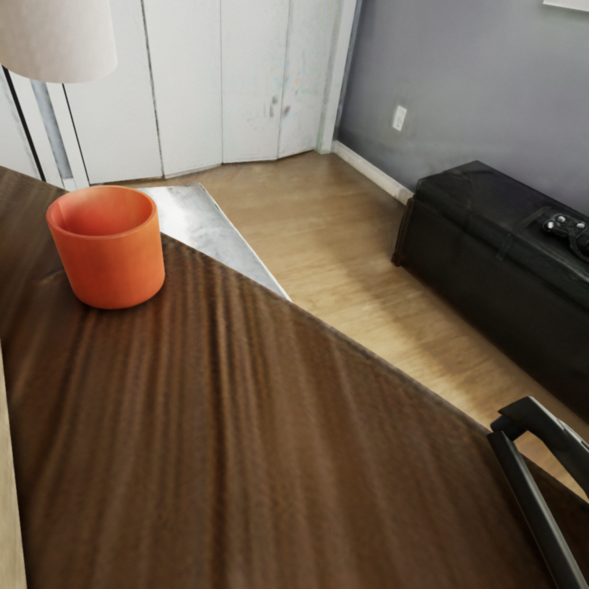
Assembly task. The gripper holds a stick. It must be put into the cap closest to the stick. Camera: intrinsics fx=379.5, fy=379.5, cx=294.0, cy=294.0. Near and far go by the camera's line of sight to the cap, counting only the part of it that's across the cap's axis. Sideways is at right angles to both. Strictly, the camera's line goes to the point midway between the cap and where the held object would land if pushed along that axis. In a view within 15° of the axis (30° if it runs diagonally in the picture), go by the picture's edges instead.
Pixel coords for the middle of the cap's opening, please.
(103, 209)
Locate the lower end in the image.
(59, 56)
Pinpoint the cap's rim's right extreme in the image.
(151, 203)
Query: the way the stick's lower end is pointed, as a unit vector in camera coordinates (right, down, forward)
[-0.21, 0.58, 0.78]
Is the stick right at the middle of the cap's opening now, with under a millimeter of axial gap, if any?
no
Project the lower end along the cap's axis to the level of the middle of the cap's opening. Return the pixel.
(92, 188)
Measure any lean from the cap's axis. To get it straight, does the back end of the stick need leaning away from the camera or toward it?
Away from the camera
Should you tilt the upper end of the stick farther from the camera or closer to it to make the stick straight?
farther
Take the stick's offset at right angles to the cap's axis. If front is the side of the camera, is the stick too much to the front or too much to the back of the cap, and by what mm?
Too much to the back, 11.5 mm.
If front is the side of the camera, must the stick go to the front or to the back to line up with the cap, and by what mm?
To the front, 11.5 mm.
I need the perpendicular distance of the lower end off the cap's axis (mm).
11.6 mm
